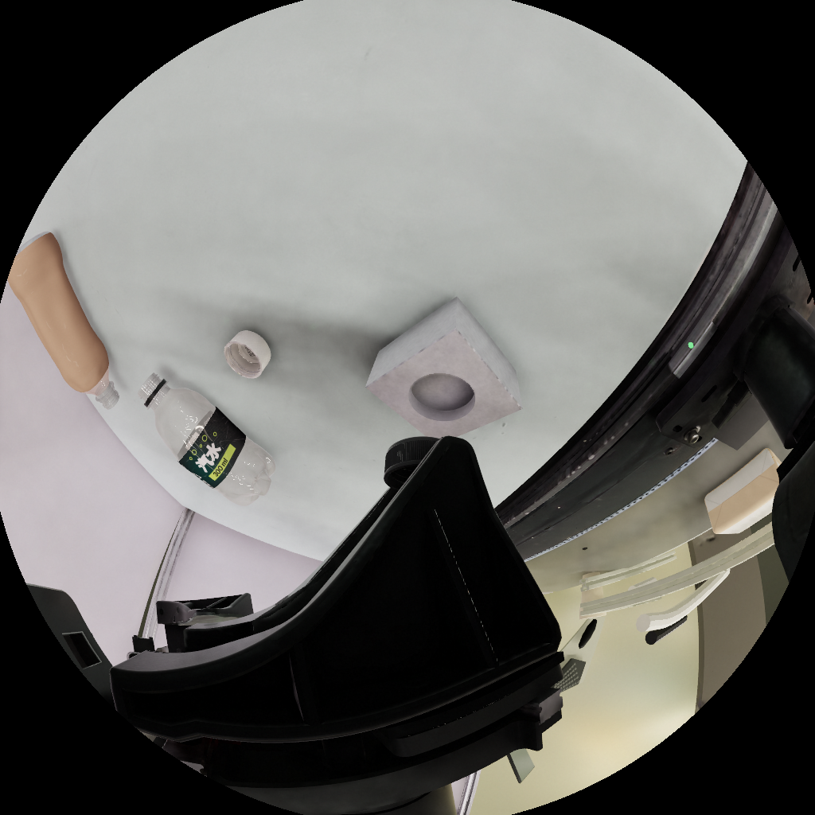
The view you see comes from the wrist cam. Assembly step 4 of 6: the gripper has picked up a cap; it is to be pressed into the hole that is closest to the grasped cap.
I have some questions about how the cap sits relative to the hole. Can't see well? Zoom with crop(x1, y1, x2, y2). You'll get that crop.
crop(320, 340, 510, 530)
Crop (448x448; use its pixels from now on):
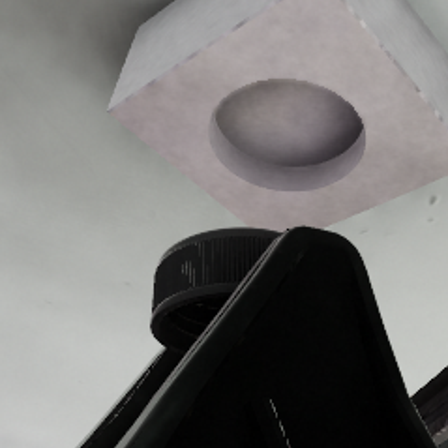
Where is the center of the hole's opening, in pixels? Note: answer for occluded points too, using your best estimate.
(286, 139)
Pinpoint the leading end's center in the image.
(239, 266)
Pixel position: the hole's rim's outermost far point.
(279, 190)
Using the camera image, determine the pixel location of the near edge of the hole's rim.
(295, 79)
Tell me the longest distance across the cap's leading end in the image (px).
165
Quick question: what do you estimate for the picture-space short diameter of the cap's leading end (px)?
79
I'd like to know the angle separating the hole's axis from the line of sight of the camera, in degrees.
45
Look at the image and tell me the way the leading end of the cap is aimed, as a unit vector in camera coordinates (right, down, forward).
[0.01, -0.79, 0.61]
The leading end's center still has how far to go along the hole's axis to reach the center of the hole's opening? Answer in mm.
31 mm
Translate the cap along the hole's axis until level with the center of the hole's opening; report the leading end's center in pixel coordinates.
(257, 142)
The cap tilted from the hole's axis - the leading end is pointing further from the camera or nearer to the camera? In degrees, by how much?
5° nearer
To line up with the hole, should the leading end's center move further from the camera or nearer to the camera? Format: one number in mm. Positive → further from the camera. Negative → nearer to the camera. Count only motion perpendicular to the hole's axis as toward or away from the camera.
-2
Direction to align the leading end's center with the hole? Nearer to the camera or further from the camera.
Nearer
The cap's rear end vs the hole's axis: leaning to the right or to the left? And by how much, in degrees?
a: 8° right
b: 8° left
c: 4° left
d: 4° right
a
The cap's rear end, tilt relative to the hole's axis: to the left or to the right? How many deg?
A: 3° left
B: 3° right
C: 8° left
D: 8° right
D
